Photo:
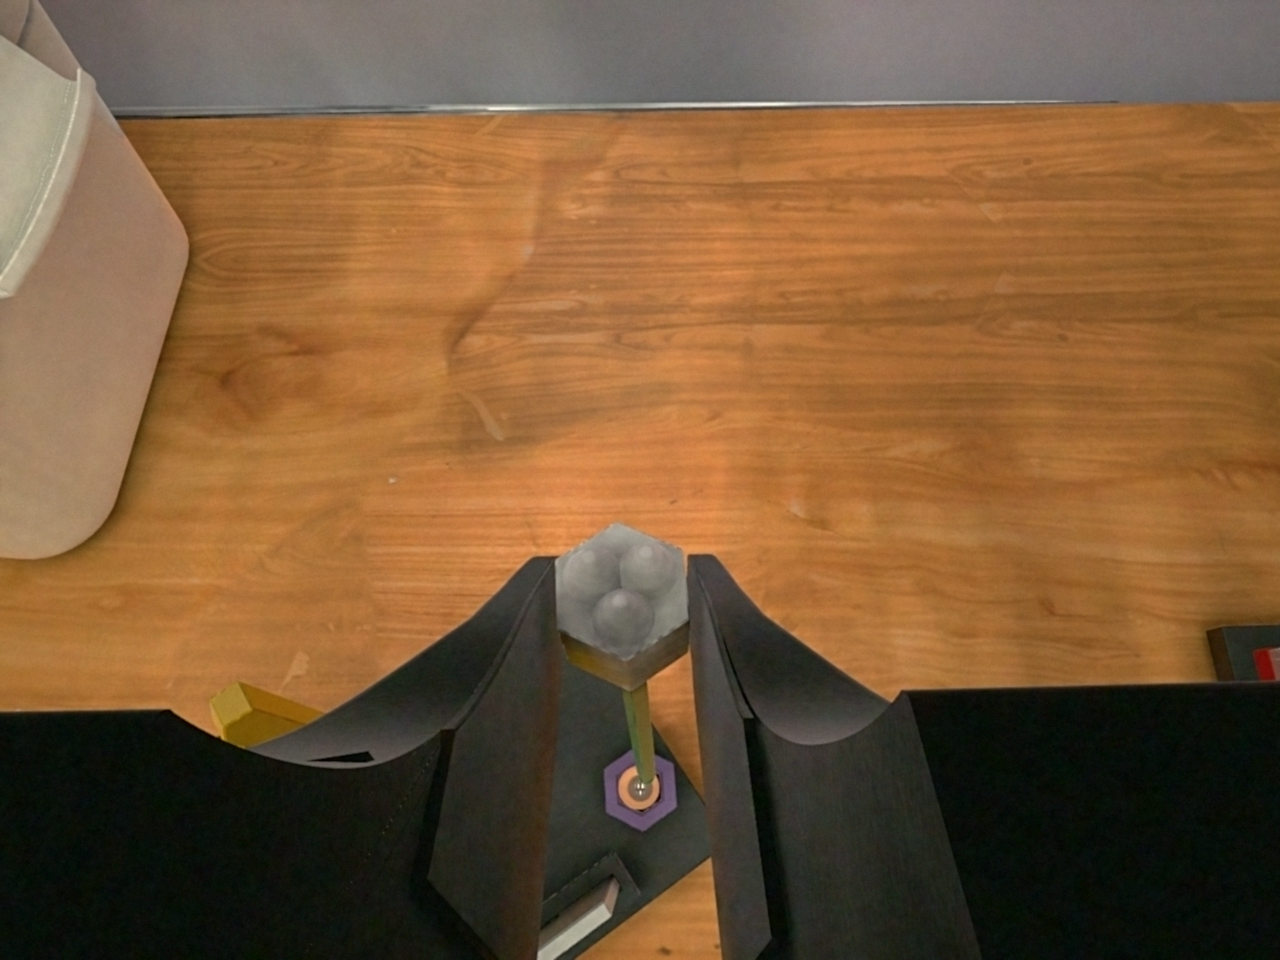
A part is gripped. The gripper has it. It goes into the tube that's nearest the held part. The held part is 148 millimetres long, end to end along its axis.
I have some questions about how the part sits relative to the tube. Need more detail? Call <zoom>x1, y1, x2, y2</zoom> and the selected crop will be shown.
<zoom>610, 720, 710, 820</zoom>
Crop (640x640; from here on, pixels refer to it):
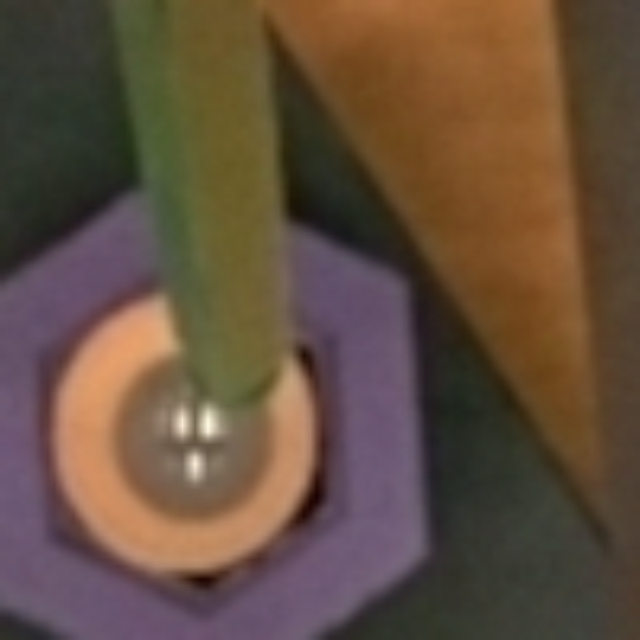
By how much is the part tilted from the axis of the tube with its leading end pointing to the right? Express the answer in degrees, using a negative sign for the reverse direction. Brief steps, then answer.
Leading end at (235, 367)
50 mm back along its center line: (200, 103)
If it were straight, that would be at (237, 345)
The difference has a component of 37.2 px to the left
At about 27.38 px/mm, that's 37.2 / 27.38 = 1.4 mm
Its rear end leans asin(1.4 / 50) = 2° that way, so its leading end points to the right
Final answer: 2
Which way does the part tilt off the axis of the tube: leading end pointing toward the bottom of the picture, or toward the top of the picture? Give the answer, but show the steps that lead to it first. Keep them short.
Leading end at (235, 367)
50 mm back along its center line: (200, 103)
If it were straight, that would be at (237, 345)
The difference has a component of 243.3 px toward the top of the picture
At about 28.68 px/mm, that's 243.3 / 28.68 = 8.5 mm
Its rear end leans asin(8.5 / 50) = 10° that way, so its leading end points toward the bottom of the picture
Final answer: down
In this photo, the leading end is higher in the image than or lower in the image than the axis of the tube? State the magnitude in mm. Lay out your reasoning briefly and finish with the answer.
Leading end at (235, 367), tube at (184, 431)
Gap along the axis ≈ 24.0 mm
Pushed straight in, it lands at (235, 375)
Its miss has a component of 56.2 px toward the top of the picture
Scale that way ≈ 21.78 px/mm
Offset = 56.2 / 21.78 = 2.6 mm
Final answer: 2.6 mm higher
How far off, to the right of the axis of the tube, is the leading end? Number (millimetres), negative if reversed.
2.5
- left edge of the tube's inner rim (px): (74, 431)
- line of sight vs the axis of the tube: 1°
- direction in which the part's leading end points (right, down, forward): [0.03, 0.49, 0.87]
